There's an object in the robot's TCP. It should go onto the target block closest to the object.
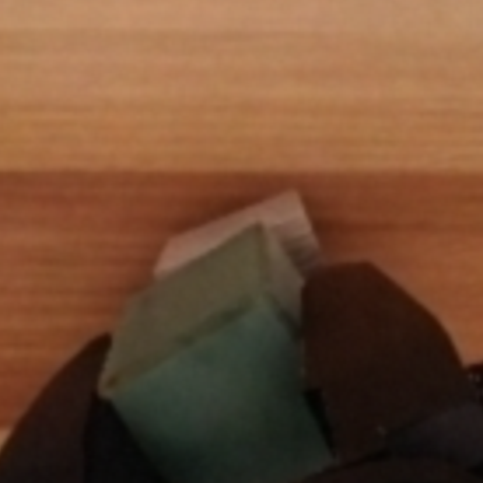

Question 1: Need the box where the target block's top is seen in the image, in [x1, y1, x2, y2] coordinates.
[149, 210, 362, 415]
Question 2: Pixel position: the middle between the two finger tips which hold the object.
(234, 355)
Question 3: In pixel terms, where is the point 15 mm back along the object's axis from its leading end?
(237, 367)
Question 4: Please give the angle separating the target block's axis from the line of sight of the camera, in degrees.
18
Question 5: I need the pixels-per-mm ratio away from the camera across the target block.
5.3
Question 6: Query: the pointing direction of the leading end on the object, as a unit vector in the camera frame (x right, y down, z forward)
[-0.05, -0.24, 0.97]
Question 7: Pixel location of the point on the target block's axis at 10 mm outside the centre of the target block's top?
(258, 332)
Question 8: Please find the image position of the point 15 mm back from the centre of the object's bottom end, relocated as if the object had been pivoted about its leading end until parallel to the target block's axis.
(236, 354)
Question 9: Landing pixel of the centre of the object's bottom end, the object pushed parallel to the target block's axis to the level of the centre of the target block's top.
(238, 317)
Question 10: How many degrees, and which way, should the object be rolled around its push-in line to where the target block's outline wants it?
11° clockwise.
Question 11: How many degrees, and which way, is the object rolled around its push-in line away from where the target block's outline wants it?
11° counterclockwise.
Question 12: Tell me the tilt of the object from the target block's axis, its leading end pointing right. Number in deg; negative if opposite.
0
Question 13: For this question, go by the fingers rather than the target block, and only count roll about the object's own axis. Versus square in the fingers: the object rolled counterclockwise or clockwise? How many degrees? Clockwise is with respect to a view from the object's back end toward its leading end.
8° counterclockwise
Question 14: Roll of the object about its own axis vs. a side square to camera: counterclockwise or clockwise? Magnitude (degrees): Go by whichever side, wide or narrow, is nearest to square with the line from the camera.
33° counterclockwise
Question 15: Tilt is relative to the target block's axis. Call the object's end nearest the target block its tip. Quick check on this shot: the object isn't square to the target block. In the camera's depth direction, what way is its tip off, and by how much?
Toward the camera, 9°
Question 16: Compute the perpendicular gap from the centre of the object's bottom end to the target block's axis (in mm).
3.6
